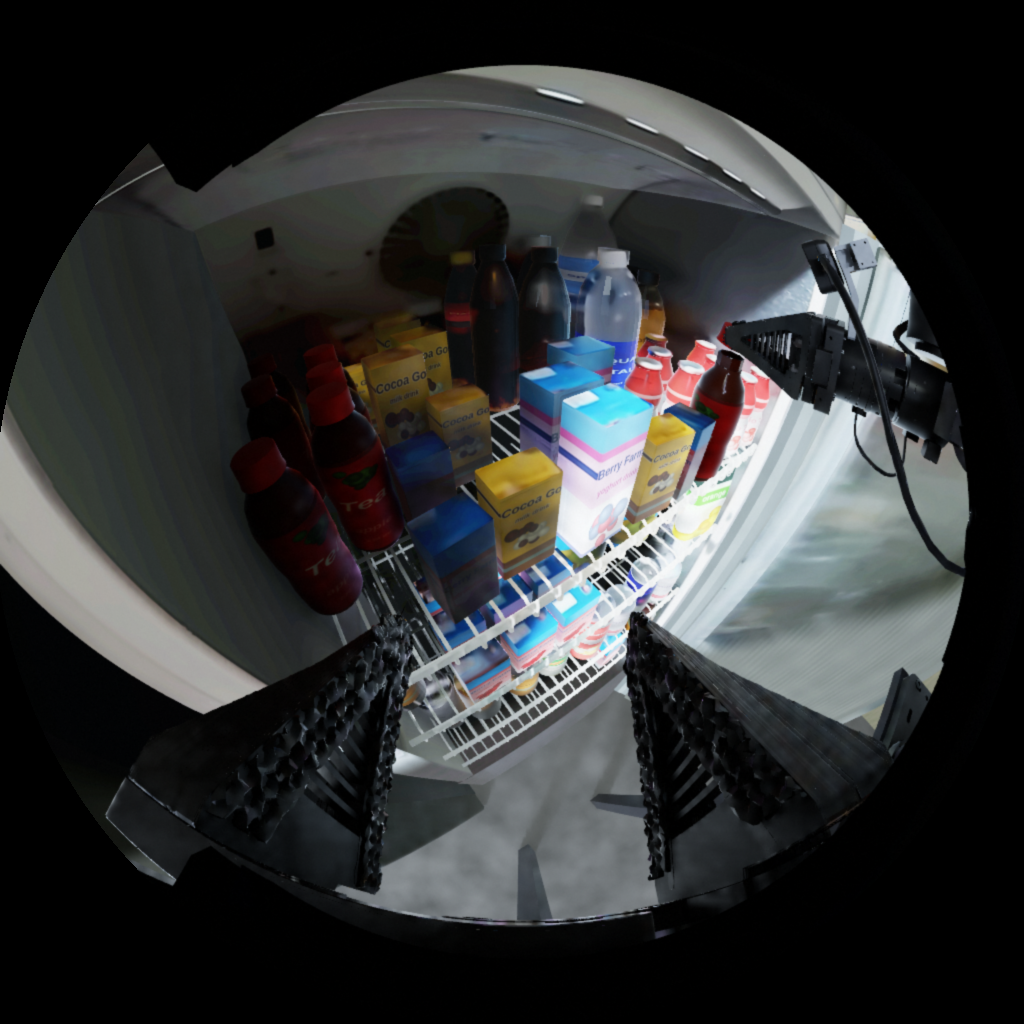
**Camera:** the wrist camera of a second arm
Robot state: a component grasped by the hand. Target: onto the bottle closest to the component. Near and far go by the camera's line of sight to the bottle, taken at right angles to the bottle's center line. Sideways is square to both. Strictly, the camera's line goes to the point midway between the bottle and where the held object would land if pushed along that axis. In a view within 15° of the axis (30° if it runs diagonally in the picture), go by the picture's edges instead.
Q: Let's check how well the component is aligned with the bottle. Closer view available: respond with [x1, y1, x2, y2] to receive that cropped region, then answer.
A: [670, 290, 770, 390]
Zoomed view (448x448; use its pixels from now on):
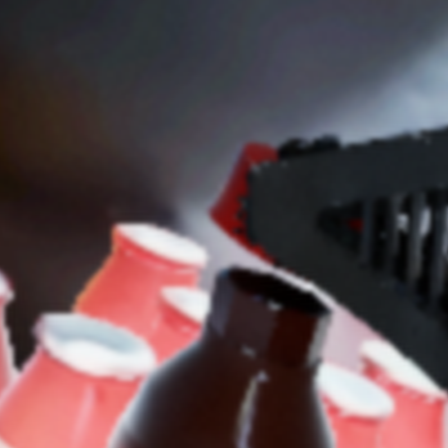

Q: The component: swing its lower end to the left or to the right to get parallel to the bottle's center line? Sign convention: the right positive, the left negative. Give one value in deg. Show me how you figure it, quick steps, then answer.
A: Lower end at [275, 245]
10 mm back along its center line: [295, 203]
If it were straight, that would be at [287, 199]
The difference has a component of 9.0 px to the right
At about 5.03 px/mm, that's 9.0 / 5.03 = 1.8 mm
Its upper end leans asin(1.8 / 10) = 10° that way, so its lower end points to the left
Answer: +10

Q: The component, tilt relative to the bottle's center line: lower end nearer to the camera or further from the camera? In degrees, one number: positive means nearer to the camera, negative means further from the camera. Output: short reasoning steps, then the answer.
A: If it were straight, the component would be seen about 76° from end-on
It's seen about 75° from end-on
Its upper end leans 76 - 75 = 1° nearer to the camera, so its lower end points further from the camera
Answer: -1

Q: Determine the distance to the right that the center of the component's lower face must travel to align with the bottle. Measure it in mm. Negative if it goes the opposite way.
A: +2.2

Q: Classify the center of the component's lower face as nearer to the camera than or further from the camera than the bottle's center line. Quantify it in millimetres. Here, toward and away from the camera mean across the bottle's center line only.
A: Hard to tell from this view: probably between 5.0 mm nearer and 10.0 mm further. I'd look again from closer, or from another side.

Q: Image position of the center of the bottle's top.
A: [274, 290]

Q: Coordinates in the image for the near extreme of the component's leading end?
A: [269, 264]

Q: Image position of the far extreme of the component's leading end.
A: [281, 227]

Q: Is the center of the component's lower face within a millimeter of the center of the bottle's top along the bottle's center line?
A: no

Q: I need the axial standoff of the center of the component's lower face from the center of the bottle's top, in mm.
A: 8.2 mm

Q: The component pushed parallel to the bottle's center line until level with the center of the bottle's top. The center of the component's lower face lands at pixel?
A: [266, 281]

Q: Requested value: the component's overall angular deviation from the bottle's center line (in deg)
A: 10 deg
